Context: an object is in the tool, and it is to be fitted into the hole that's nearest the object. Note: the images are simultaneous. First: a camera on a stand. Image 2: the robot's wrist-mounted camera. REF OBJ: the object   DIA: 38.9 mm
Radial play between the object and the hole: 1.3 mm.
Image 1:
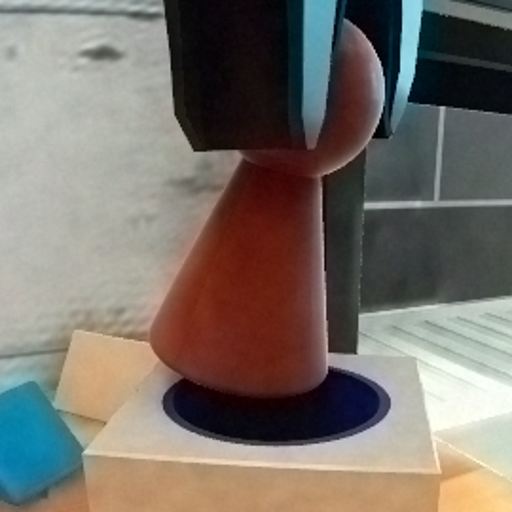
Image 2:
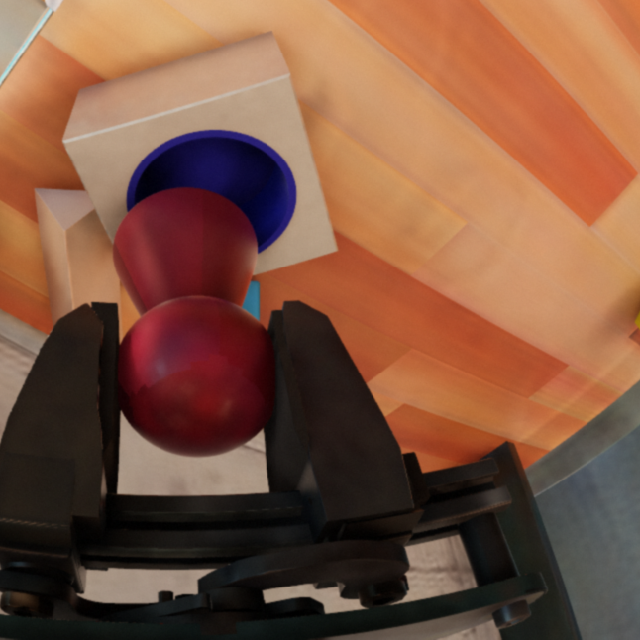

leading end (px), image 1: (237, 353)
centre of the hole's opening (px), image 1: (276, 397)
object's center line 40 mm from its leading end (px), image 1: (281, 171)
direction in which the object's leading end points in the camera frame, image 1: [-0.29, 0.90, 0.33]
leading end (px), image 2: (185, 251)
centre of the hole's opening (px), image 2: (212, 203)
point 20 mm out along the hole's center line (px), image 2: (216, 251)
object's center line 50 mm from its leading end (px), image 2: (194, 358)
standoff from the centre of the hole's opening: 5.3 mm
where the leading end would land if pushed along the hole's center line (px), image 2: (184, 239)
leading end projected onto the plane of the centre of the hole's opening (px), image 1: (238, 377)
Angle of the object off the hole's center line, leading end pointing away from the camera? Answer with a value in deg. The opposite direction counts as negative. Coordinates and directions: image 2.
14
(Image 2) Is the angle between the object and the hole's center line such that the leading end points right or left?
left
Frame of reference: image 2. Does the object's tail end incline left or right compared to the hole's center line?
right
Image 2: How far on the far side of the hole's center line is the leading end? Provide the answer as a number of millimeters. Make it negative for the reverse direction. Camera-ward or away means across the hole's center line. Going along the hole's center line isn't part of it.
12.2
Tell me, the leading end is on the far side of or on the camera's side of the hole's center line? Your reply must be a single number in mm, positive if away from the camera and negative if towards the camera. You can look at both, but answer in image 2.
12.2
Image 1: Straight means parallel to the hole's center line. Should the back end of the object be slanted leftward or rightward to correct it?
It should be slanted leftward.
